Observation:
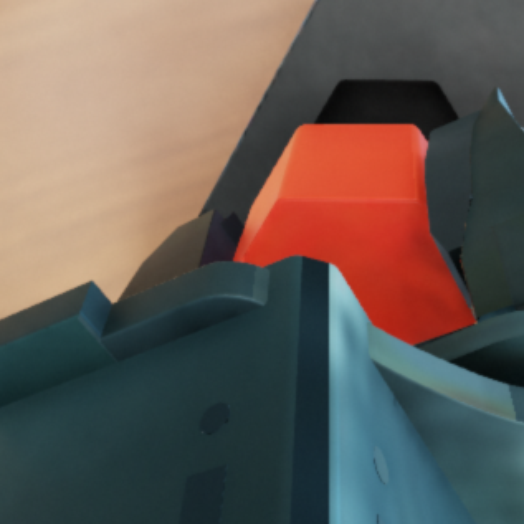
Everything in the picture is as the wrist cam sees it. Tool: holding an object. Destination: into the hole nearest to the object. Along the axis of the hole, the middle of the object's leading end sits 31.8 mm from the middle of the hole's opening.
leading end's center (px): [359, 212]
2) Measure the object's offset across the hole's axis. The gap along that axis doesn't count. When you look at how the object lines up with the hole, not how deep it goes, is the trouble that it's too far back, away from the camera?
No
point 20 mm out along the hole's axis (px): [380, 199]
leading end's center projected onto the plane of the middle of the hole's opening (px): [375, 141]
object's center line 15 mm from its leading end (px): [355, 258]
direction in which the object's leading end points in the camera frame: [0.11, -0.46, 0.88]
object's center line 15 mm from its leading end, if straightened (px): [349, 257]
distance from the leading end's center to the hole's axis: 4.0 mm
